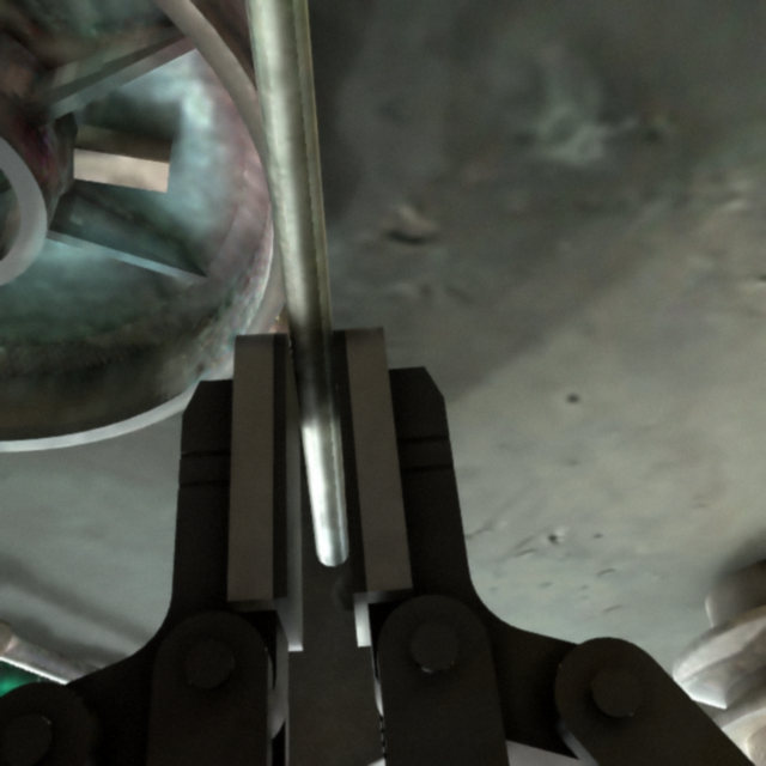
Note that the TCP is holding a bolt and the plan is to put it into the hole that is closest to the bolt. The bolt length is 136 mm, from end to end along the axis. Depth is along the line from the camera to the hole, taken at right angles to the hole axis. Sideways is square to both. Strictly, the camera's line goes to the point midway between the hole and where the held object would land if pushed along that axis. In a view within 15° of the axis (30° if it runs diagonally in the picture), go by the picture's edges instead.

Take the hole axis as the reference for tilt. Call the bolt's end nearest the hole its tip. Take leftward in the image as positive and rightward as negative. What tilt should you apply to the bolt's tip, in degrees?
-8.8°

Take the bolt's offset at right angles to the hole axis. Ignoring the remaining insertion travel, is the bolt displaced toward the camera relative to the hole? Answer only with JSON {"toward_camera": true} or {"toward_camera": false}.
{"toward_camera": true}

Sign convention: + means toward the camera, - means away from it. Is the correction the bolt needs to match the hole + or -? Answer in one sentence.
The correction is -.

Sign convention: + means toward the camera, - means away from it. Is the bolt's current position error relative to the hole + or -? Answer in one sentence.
The error is +.
